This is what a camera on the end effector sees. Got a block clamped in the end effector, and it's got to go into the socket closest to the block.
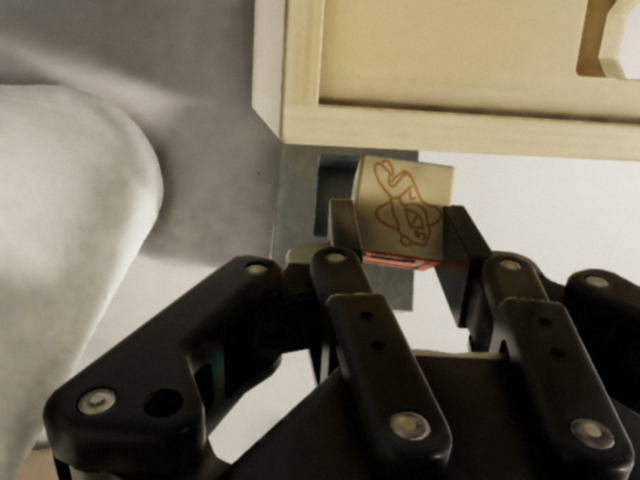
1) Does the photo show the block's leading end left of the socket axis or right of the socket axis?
Right
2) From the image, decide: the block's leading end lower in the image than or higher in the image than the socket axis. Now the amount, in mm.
18.1 mm lower
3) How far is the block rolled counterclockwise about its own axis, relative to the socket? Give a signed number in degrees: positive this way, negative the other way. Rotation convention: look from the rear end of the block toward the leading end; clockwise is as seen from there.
-5
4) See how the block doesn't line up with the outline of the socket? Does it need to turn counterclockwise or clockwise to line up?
counterclockwise
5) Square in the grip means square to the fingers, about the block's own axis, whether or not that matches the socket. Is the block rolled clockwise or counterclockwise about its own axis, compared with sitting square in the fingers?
Clockwise
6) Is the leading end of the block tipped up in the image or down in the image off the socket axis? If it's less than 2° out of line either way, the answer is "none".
none
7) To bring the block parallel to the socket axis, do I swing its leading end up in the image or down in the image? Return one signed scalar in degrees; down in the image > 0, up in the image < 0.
1
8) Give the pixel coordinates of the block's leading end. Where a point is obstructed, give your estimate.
[389, 223]
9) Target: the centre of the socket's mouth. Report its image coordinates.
[357, 196]
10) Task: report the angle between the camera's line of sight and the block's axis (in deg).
12
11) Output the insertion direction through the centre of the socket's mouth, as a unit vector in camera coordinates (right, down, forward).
[-0.01, 0.16, 0.99]
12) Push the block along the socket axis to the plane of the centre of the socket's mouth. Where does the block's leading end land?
[378, 239]
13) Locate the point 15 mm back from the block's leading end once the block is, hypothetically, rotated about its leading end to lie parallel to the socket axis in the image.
[395, 215]
